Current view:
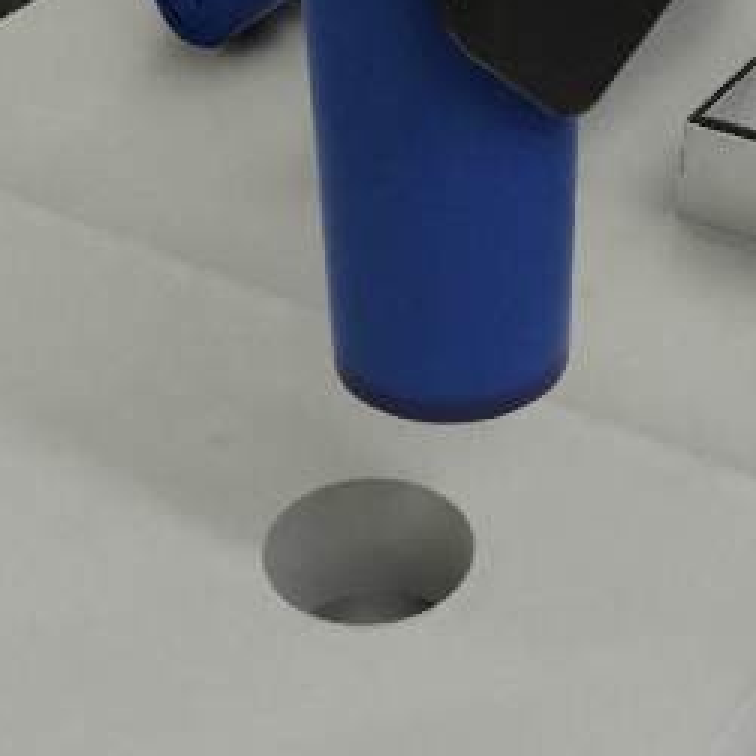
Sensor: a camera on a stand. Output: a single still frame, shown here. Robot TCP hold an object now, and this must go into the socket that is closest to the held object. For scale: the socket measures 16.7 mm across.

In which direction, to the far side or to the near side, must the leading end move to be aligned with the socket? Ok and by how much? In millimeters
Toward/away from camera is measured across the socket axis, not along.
4 mm to the far side
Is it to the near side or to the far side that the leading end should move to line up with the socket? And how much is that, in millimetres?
4 mm to the far side
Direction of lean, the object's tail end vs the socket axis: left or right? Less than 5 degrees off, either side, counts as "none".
none
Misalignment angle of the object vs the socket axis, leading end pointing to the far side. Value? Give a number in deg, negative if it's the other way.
-1.3
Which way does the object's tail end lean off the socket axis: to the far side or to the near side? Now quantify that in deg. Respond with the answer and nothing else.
1.3 degrees to the far side
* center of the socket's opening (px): x=367, y=547
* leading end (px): x=451, y=355
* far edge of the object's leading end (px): x=444, y=289
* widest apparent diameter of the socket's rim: 209 px
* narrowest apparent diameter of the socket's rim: 144 px
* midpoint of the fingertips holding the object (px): x=405, y=32
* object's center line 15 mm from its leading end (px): x=446, y=155
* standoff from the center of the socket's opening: 22 mm
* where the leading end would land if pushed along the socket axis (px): x=456, y=581
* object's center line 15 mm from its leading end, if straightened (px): x=446, y=158
